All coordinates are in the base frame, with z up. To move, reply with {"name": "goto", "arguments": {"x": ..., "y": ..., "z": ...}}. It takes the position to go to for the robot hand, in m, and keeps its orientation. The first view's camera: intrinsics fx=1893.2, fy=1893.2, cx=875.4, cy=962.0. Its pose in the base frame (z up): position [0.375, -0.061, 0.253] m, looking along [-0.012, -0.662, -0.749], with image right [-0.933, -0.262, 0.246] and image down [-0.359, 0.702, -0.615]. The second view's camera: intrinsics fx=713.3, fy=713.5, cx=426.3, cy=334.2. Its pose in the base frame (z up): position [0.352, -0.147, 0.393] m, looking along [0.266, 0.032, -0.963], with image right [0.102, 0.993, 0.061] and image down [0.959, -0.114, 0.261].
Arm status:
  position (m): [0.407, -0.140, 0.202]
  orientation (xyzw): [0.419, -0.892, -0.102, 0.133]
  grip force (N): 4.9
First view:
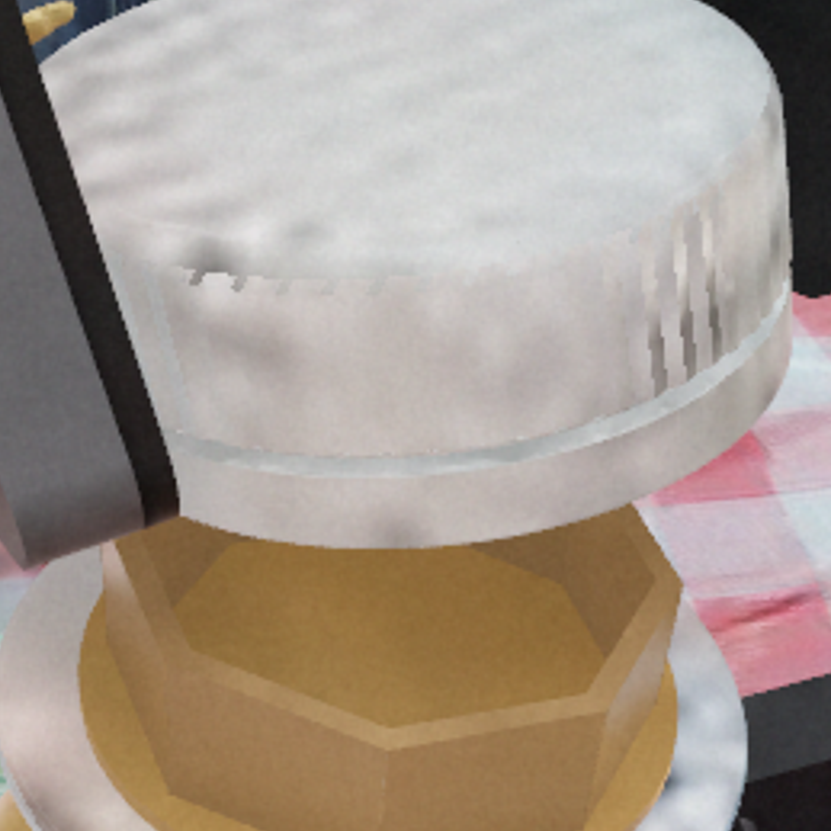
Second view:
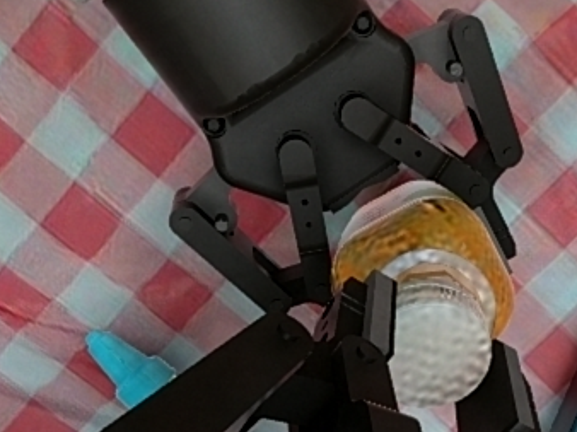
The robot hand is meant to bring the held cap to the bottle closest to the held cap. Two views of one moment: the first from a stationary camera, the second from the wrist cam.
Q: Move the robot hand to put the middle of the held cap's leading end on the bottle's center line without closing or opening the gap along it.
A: {"name": "goto", "arguments": {"x": 0.407, "y": -0.137, "z": 0.202}}
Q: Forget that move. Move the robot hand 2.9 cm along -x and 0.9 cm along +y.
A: {"name": "goto", "arguments": {"x": 0.378, "y": -0.131, "z": 0.202}}
